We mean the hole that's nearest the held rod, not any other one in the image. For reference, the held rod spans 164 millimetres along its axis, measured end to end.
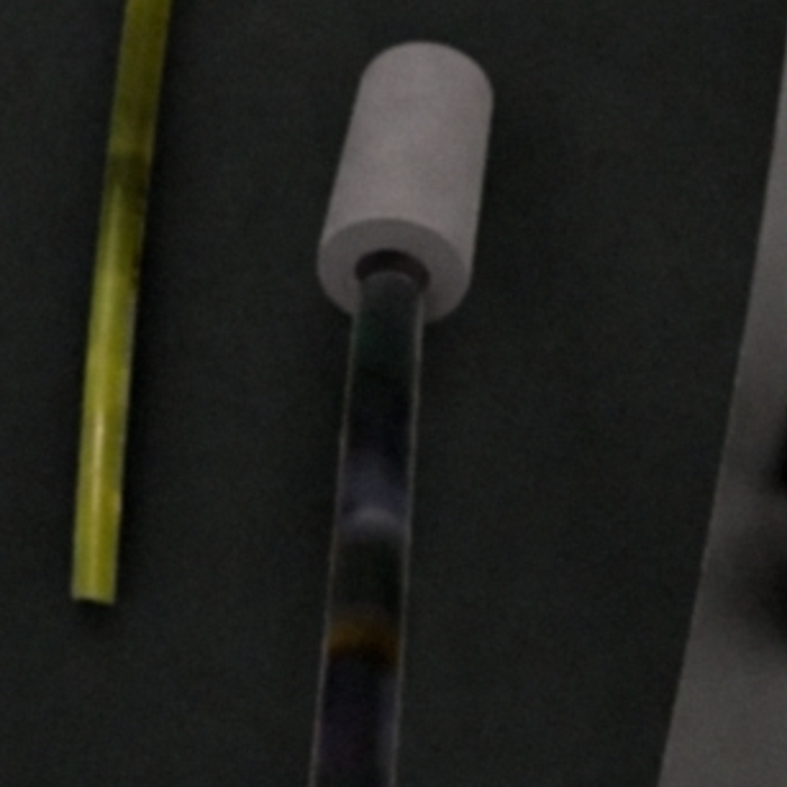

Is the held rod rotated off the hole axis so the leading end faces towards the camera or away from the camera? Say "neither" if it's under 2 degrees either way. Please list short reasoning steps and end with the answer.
If it were straight, the held rod would be seen about 44° from end-on
It's seen about 47° from end-on
Its tail end leans 47 - 44 = 3° away from the camera, so its leading end points towards the camera
=> towards
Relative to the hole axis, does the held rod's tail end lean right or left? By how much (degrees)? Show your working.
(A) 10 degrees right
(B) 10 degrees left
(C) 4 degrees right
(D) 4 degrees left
Leading end at (390, 286)
50 mm back along its center line: (362, 660)
If it were straight, that would be at (327, 642)
The difference has a component of 38.3 px right
At about 10.21 px/mm, that's 38.3 / 10.21 = 3.8 mm
Its tail end leans asin(3.8 / 50) = 4° that way, so its leading end points left
=> C
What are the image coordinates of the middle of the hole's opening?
(392, 274)
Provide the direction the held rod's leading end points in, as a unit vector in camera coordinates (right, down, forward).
[0.05, -0.91, 0.40]
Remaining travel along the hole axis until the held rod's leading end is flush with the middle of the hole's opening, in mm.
1.6 mm
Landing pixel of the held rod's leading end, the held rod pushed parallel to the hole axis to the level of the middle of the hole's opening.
(392, 277)
